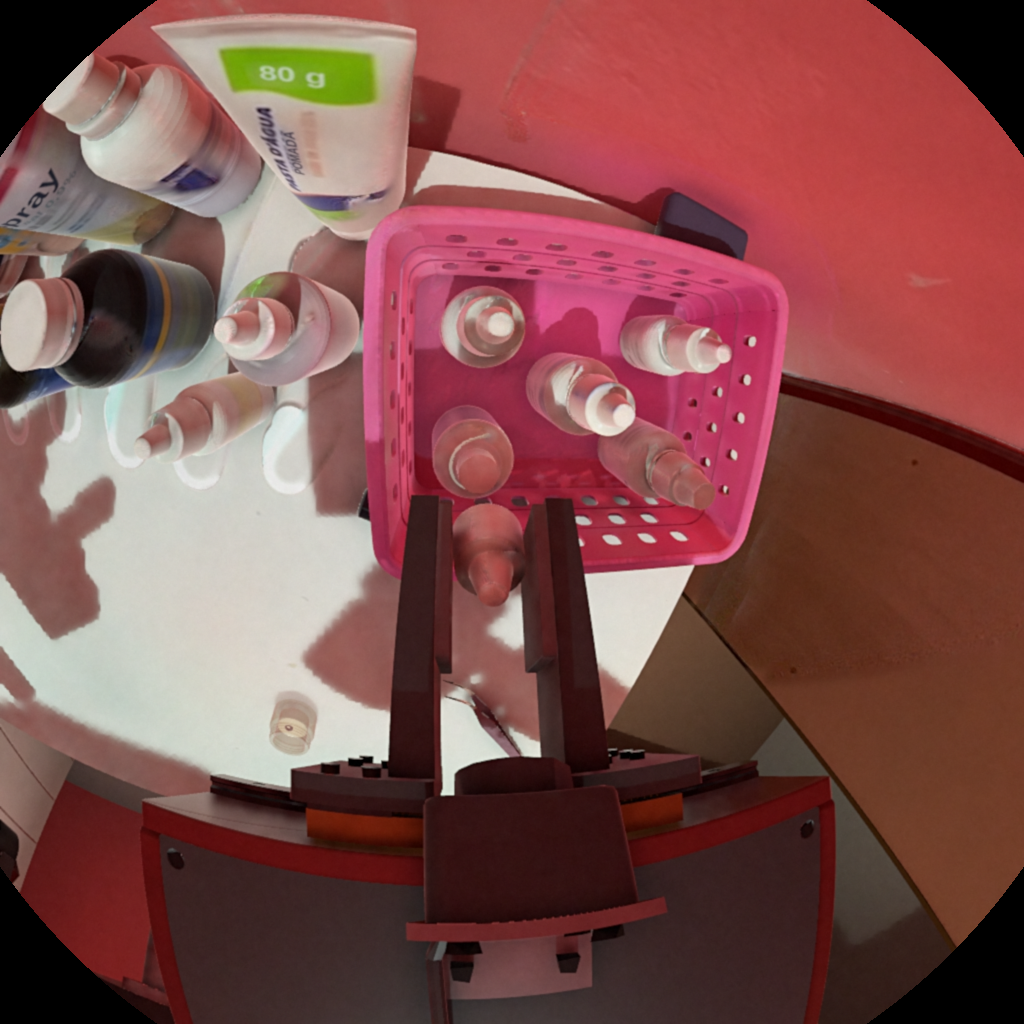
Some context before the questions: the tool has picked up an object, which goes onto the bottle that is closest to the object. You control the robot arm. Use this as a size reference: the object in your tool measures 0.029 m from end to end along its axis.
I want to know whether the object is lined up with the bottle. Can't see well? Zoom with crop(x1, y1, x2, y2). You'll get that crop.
crop(370, 410, 590, 630)
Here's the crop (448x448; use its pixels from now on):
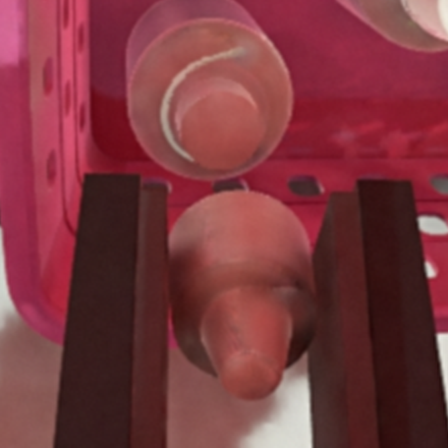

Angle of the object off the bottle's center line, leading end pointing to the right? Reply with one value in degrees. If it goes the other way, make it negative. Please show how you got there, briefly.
Leading end at [237, 256]
20 mm back along its center line: [246, 334]
If it were straight, that would be at [260, 332]
The difference has a component of 13.6 px to the left
At about 8.54 px/mm, that's 13.6 / 8.54 = 1.6 mm
Its tail end leans asin(1.6 / 20) = 5° that way, so its leading end points to the right
So: +5

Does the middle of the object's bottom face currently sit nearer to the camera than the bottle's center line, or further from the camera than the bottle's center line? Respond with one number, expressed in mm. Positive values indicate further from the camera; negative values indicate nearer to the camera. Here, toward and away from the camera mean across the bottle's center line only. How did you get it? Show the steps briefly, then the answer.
Leading end at [237, 256], bottle at [221, 131]
Gap along the axis ≈ 28.3 mm
Pushed straight on, it lands at [215, 179]
Its miss has a component of 43.8 px further from the camera
Scale that way ≈ 5.66 px/mm
Offset = 43.8 / 5.66 = 7.7 mm
So: +7.7

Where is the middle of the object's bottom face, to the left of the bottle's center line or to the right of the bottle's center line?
left
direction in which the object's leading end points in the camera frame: [-0.10, -0.41, 0.91]
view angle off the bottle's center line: 20°
